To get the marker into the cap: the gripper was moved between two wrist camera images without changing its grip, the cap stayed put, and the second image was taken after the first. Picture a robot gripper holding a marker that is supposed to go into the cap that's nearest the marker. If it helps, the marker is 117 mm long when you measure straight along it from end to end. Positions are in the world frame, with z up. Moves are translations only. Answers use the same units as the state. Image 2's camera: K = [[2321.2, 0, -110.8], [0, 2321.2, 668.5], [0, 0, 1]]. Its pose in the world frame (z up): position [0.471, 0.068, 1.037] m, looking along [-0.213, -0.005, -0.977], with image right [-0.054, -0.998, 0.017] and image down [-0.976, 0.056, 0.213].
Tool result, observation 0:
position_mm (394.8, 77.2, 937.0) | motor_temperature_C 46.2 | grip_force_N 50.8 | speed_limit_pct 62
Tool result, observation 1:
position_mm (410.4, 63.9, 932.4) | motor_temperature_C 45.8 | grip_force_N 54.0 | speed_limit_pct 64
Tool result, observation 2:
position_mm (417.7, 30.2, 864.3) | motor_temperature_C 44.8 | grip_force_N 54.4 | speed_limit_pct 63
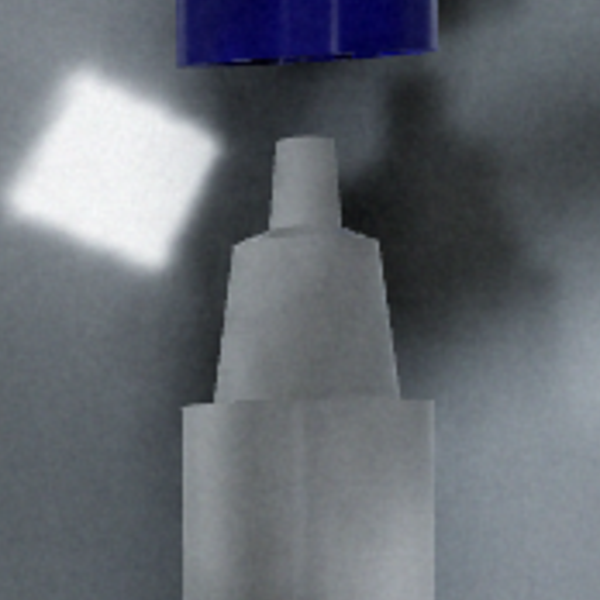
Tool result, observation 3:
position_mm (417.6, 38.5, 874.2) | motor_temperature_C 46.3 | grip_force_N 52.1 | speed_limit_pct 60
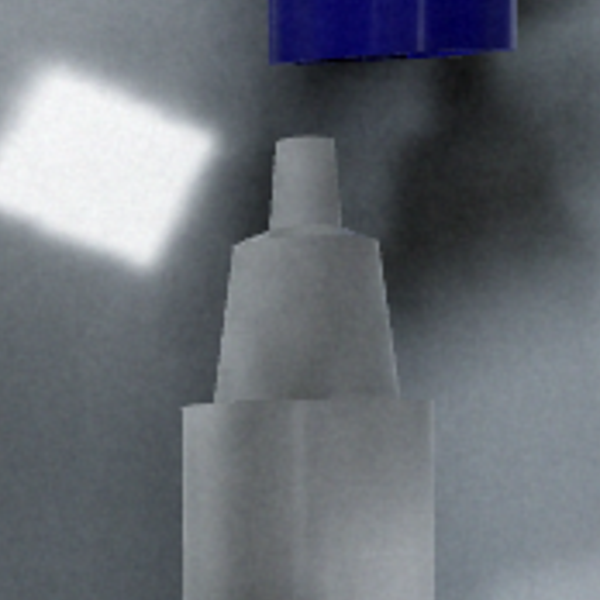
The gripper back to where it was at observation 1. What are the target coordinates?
(410.4, 63.9, 932.4)
